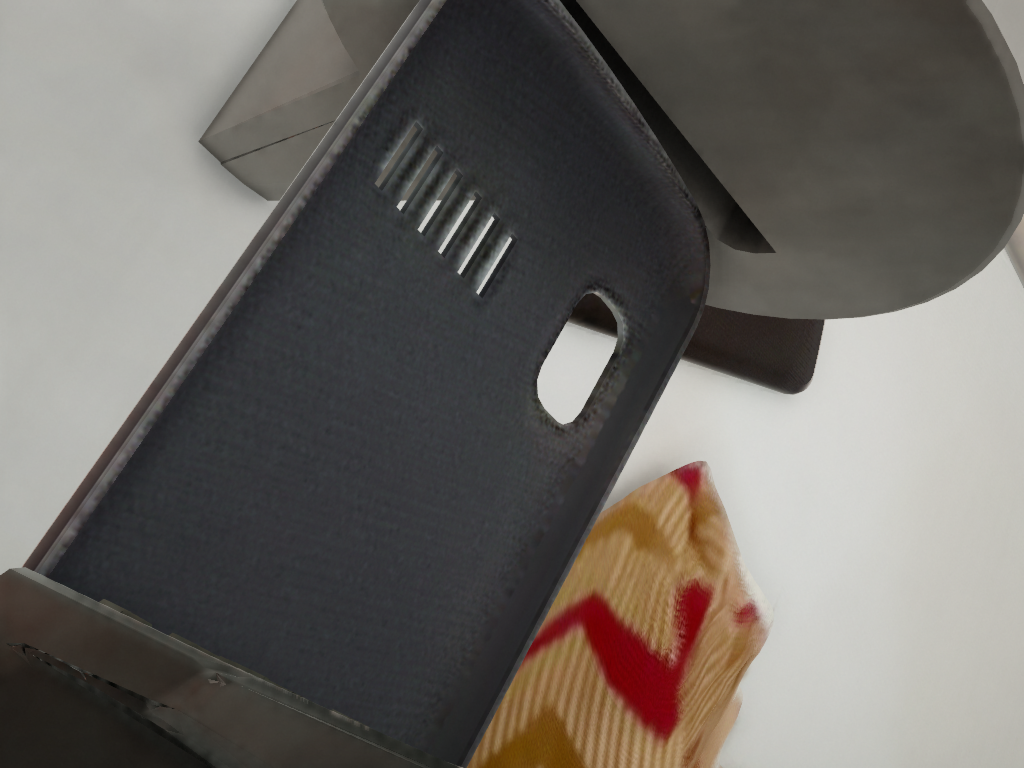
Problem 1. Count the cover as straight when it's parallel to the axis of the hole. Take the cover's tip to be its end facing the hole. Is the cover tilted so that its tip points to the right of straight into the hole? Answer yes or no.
yes
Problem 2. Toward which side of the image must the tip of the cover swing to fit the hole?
Left
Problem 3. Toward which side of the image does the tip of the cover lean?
Right
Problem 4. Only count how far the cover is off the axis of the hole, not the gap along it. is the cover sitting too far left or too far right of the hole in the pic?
too far left
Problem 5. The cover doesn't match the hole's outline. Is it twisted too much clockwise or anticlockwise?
clockwise
